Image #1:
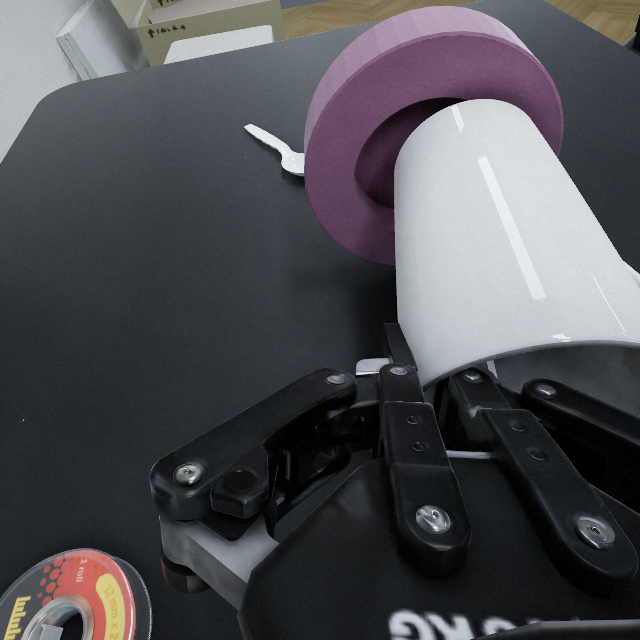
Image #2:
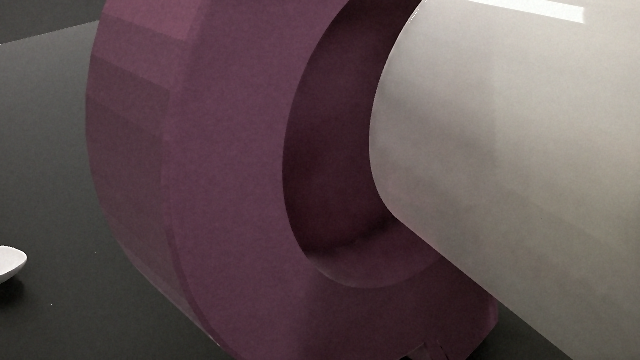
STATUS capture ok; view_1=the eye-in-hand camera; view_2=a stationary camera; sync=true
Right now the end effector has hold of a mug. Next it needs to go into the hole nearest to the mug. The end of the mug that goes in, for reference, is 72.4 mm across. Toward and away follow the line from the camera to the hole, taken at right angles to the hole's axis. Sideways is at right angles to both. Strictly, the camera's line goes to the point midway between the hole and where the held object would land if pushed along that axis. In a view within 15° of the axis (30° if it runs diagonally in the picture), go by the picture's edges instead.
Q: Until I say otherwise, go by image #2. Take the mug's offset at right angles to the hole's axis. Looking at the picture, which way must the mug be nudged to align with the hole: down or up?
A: Down
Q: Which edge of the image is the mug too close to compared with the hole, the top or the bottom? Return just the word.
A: top
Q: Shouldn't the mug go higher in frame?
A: No
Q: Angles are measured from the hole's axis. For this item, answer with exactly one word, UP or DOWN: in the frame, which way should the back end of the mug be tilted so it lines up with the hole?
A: UP
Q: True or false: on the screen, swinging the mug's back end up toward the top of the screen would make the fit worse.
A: False
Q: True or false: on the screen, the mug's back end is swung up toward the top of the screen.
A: False
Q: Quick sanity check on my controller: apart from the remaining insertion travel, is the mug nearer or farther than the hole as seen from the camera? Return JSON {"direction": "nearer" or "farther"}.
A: {"direction": "farther"}
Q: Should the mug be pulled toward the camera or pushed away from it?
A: pulled
